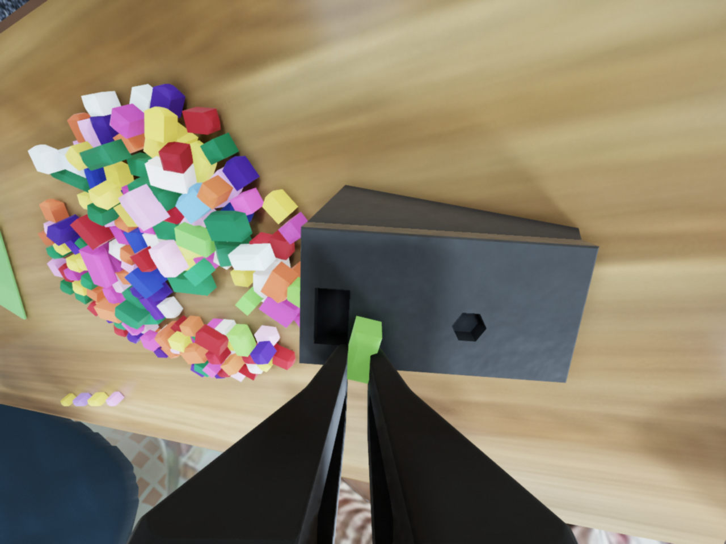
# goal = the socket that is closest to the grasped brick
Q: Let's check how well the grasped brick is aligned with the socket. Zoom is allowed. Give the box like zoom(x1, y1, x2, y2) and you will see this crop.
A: zoom(250, 250, 430, 430)
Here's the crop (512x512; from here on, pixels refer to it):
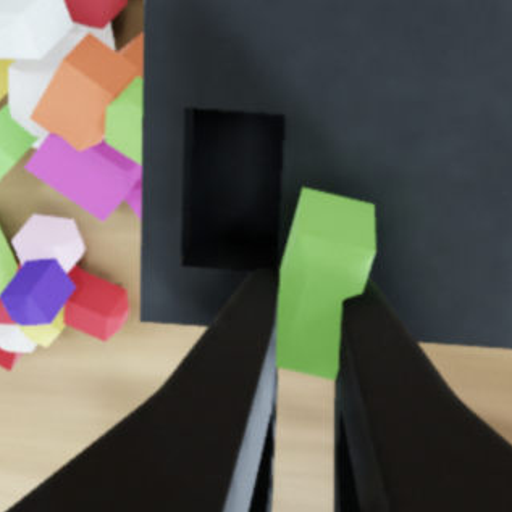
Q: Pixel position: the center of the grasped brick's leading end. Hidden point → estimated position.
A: (320, 258)
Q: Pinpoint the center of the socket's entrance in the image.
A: (231, 192)
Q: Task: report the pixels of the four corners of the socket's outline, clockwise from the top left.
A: (184, 107), (284, 114), (276, 272), (180, 266)
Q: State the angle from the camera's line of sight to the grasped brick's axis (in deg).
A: 31.7°
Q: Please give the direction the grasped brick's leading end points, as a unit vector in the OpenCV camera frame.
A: [0.04, -0.36, 0.93]
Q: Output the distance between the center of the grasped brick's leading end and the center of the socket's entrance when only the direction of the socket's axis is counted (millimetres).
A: 2.8 mm
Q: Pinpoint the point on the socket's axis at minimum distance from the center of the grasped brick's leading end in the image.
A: (228, 202)
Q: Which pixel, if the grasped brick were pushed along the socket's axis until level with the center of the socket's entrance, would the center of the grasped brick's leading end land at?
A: (321, 247)
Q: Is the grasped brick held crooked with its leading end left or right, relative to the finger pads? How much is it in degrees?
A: Right, 2.0°
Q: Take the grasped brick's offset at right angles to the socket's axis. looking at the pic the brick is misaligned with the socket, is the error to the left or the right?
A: to the right
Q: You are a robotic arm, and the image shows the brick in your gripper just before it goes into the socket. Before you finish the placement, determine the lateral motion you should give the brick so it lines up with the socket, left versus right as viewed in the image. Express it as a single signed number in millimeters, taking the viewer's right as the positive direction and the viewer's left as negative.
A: -11.0 mm
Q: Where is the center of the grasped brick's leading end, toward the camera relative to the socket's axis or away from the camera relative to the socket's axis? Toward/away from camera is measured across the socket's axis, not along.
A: Away
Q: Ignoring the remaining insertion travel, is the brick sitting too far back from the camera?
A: Yes.
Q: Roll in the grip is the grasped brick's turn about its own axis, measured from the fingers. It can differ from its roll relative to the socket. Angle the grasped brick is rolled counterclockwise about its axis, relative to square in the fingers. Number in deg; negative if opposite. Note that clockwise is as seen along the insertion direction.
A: -12.3
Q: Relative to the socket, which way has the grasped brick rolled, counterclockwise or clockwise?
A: Clockwise
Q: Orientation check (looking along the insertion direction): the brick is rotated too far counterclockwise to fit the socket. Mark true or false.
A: False
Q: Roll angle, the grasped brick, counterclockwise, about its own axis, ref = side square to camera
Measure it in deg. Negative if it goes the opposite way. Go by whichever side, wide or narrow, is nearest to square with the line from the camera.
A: -10.7
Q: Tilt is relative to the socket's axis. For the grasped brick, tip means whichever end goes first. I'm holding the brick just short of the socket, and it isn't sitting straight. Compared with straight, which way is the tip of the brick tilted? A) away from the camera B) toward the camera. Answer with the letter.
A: B
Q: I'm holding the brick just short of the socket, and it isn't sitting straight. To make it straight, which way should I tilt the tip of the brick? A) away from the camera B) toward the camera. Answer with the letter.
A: A
